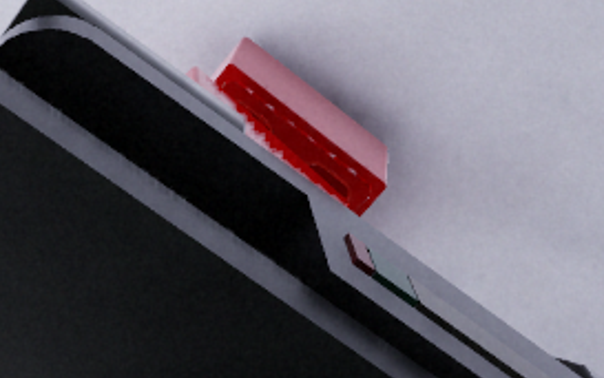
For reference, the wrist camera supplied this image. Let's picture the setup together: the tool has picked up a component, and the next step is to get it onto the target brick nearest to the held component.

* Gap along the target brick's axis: 8.4 mm
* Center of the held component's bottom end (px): (200, 206)
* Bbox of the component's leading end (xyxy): [55, 64, 347, 336]
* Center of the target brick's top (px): (245, 200)
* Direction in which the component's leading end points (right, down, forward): [0.03, -0.34, 0.94]
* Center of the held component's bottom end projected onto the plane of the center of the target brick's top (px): (208, 187)
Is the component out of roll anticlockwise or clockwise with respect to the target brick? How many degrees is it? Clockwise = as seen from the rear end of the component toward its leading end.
6° clockwise
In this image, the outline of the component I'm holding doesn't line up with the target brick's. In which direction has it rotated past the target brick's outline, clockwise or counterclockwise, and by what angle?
Clockwise, 6°.
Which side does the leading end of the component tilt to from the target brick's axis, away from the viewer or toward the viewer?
Away
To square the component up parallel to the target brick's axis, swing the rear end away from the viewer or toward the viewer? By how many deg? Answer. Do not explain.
4° away
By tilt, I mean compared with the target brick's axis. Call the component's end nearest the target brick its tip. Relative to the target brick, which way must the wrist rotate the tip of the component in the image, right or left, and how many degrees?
Right, 10 degrees
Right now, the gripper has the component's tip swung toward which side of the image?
Left
